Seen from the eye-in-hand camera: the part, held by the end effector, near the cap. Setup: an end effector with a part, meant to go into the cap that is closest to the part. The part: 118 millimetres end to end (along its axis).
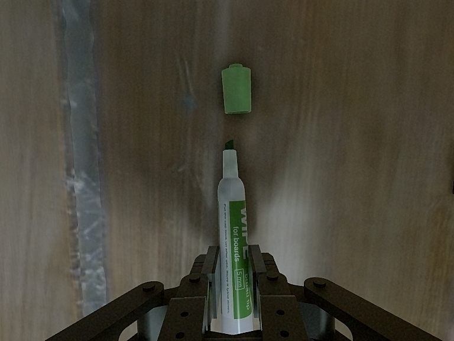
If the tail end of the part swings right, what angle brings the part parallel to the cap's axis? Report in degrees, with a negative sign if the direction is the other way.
0
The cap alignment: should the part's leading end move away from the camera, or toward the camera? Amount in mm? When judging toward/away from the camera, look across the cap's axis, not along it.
Can't tell exactly from this view: probably between 19.0 mm toward and 9.0 mm away. I'd look again from closer, or from another side.
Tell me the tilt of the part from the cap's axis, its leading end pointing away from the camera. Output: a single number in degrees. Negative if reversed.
11
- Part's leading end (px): (230, 139)
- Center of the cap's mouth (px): (238, 112)
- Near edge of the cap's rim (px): (238, 111)
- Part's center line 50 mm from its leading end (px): (234, 223)
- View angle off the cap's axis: 85°
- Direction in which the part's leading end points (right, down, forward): [-0.04, -1.00, 0.06]
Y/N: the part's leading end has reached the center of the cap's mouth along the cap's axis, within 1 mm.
No
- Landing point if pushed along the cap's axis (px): (229, 112)
